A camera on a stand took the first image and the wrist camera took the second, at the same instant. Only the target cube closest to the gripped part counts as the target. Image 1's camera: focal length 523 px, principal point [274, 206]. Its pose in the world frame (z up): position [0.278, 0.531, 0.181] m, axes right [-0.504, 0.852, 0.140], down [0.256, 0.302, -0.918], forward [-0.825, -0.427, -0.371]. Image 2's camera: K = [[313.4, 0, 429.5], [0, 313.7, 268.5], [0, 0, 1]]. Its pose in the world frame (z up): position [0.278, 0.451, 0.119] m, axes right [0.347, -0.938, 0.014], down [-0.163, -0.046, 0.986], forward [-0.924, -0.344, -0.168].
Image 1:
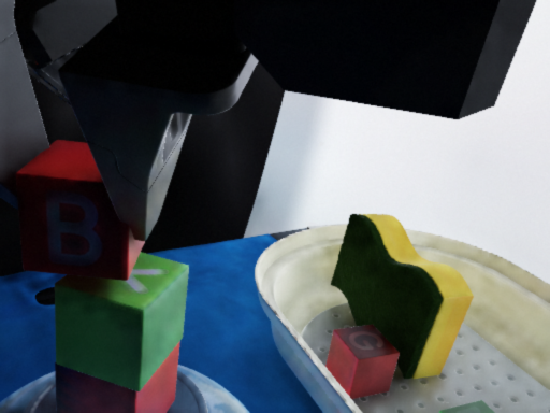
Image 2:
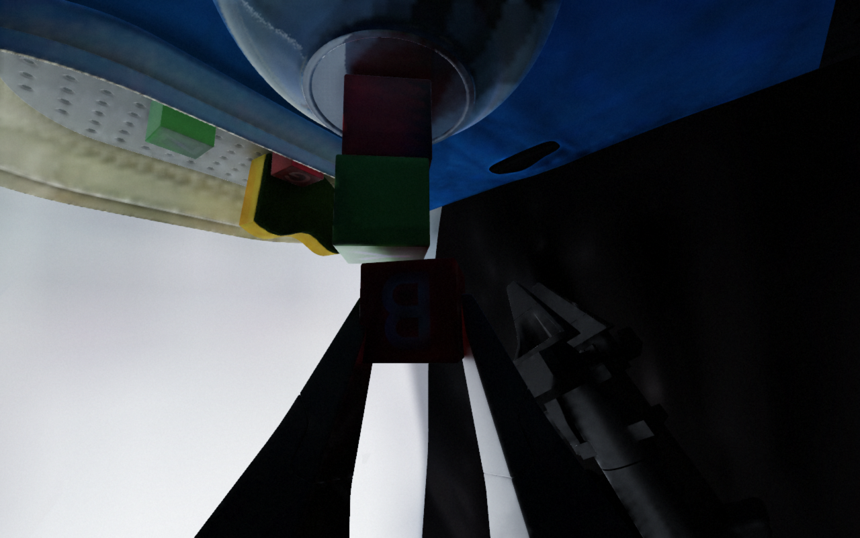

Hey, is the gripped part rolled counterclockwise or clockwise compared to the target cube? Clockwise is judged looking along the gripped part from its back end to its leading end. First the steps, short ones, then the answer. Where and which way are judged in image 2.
Across its leading end, its midline runs from [377, 272] to [460, 267]
Matched to the target cube, that would run from [374, 269] to [460, 269]
So it's rolled about 17° counterclockwise
Final answer: Counterclockwise
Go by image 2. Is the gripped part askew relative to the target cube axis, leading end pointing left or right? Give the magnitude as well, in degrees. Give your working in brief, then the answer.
Leading end at [417, 269]
20 mm back along its center line: [418, 328]
If it were straight, that would be at [418, 328]
The difference has a component of 0.1 px left
At about 3.01 px/mm, that's 0.1 / 3.01 = 0.0 mm
Its back end leans asin(0.0 / 20) = 0° that way
Final answer: 0°
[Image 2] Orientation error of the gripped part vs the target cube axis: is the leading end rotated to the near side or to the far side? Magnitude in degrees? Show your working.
If it were straight, the gripped part would be seen about 80° from end-on
It's seen about 78° from end-on
Its back end leans 80 - 78 = 2° to the near side, so its leading end points to the far side
Final answer: 2° to the far side
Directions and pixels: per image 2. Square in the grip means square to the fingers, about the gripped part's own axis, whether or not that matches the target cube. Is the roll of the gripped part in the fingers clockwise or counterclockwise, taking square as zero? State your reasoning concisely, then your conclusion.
Across its leading end, its midline runs from [377, 272] to [460, 267]
Square in the fingers, that would run from [375, 270] to [460, 269]
So it's rolled about 12° counterclockwise
Final answer: Counterclockwise
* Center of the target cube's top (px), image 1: [126, 273]
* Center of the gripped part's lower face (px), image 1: [91, 250]
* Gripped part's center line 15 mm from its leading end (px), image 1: [90, 206]
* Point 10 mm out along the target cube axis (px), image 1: [127, 244]
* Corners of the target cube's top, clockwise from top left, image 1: [53, 282], [110, 242], [190, 264], [144, 310]
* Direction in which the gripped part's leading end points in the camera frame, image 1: [-0.13, 0.90, 0.41]
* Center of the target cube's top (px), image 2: [383, 256]
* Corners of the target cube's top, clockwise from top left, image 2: [330, 245], [430, 246], [422, 264], [346, 264]
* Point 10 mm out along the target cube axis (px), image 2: [383, 285]
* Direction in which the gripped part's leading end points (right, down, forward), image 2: [-0.02, -0.98, 0.21]
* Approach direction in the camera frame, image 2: [-0.01, -0.99, 0.17]
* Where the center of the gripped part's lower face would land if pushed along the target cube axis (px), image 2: [417, 256]
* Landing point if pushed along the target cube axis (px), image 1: [91, 264]
